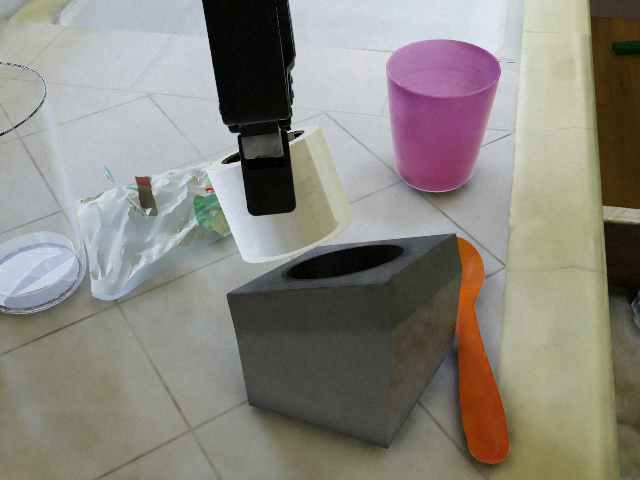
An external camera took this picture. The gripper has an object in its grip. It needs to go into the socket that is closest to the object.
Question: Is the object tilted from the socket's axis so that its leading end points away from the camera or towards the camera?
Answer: away
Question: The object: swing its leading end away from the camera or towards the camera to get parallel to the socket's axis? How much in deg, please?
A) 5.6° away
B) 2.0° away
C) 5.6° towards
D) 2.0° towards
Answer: C
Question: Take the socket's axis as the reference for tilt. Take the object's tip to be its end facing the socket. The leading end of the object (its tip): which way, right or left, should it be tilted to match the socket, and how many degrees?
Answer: Left, 8.3°
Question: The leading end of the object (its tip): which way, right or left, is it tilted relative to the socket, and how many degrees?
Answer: Right, 8.3°
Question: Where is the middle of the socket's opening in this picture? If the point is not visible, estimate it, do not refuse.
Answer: (345,261)
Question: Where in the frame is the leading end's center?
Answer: (298,237)
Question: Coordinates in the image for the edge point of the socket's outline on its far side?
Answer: (341,250)
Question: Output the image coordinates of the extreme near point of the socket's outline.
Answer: (349,273)
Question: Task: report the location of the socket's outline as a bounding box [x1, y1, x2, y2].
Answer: [286, 244, 403, 279]
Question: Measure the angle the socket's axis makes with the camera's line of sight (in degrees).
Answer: 78.0
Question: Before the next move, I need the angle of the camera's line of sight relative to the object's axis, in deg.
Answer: 75.4
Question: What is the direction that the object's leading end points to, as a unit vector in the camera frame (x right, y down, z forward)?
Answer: [0.34, 0.90, 0.27]
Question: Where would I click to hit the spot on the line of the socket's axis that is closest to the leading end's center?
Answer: (338,228)
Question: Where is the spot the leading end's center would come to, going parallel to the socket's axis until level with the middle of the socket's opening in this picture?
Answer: (305,269)
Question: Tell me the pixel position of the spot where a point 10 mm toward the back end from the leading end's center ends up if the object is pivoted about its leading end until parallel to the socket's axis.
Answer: (293,217)
